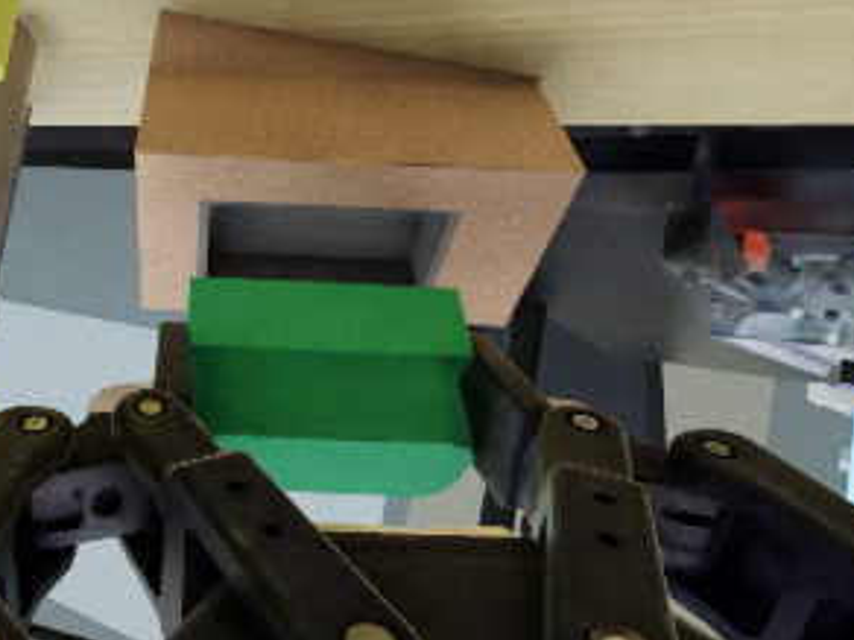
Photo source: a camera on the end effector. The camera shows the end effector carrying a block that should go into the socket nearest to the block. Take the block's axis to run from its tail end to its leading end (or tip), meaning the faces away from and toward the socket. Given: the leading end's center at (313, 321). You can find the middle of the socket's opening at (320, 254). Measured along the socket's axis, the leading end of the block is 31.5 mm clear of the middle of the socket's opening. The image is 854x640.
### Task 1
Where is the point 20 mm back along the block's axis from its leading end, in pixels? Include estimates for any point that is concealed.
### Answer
(319, 391)
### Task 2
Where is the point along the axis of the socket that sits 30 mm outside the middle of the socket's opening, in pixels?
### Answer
(330, 334)
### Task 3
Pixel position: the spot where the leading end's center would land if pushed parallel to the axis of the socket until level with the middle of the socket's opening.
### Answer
(305, 236)
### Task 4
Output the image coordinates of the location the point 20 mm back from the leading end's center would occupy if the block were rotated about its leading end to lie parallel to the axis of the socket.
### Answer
(320, 386)
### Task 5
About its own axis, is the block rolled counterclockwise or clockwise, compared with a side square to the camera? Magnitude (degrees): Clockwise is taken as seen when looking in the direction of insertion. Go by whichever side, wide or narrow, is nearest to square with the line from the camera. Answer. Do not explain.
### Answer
clockwise, 12°
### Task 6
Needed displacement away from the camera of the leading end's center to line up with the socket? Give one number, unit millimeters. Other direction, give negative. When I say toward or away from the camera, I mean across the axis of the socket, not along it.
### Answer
7.3
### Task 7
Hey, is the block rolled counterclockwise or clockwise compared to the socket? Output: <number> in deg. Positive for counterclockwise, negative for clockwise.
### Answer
0
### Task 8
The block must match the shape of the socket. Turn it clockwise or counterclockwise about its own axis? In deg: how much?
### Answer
0°
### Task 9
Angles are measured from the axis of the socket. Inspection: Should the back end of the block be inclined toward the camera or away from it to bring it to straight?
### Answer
The back end should be inclined 6° toward the camera.
